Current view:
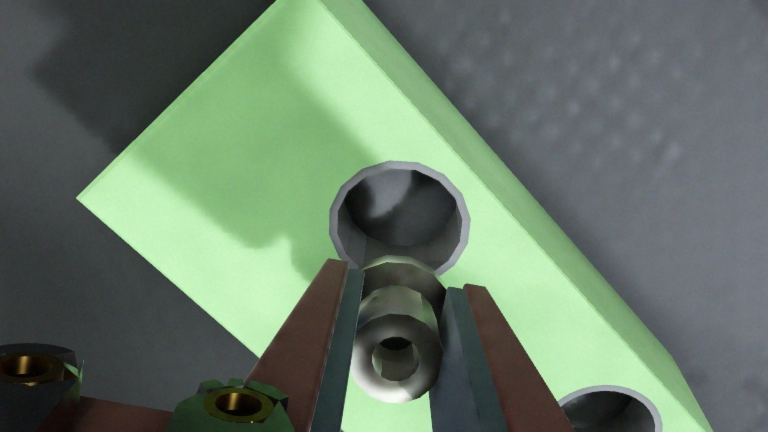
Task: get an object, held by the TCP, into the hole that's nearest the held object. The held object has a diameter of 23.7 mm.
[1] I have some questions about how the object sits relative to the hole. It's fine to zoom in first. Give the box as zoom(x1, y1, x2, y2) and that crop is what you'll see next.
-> zoom(230, 72, 590, 432)
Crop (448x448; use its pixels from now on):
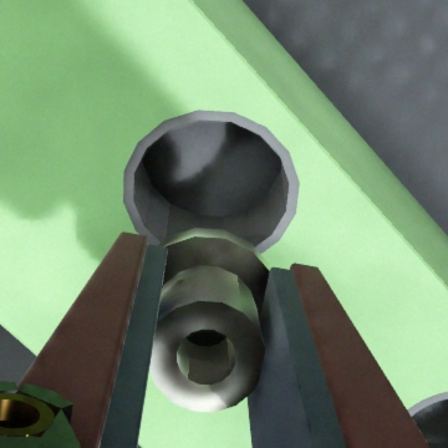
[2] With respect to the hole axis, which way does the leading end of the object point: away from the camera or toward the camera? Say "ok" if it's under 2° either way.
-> away
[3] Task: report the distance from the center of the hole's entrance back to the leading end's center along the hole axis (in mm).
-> 10.8 mm
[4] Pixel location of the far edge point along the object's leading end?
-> (202, 367)
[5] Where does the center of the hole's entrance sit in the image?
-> (210, 192)
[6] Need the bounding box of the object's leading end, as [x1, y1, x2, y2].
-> [133, 227, 277, 367]
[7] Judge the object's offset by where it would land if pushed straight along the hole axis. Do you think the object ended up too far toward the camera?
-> No
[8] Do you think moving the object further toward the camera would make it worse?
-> No
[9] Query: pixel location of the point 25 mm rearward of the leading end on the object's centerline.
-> (204, 352)
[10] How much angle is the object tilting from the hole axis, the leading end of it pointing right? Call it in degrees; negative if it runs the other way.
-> -1
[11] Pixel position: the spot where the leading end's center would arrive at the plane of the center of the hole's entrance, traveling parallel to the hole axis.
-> (206, 264)
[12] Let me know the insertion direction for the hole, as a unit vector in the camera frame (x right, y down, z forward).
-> [0.04, -0.43, 0.90]
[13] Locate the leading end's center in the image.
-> (205, 298)
